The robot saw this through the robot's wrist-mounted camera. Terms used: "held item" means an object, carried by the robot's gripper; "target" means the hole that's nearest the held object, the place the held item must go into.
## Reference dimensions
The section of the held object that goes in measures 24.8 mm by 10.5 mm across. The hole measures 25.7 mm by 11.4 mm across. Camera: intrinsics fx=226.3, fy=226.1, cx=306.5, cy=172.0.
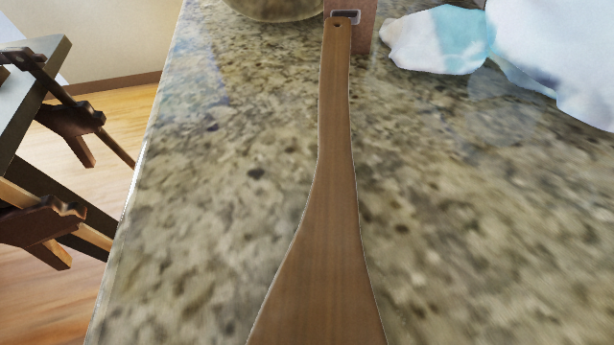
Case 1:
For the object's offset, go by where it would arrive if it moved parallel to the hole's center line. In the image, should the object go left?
No
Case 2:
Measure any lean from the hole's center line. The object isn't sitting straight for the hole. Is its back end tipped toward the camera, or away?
Away
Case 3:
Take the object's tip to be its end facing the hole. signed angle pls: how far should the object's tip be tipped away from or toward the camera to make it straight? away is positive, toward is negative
+4.3°
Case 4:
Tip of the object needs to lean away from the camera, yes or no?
Yes
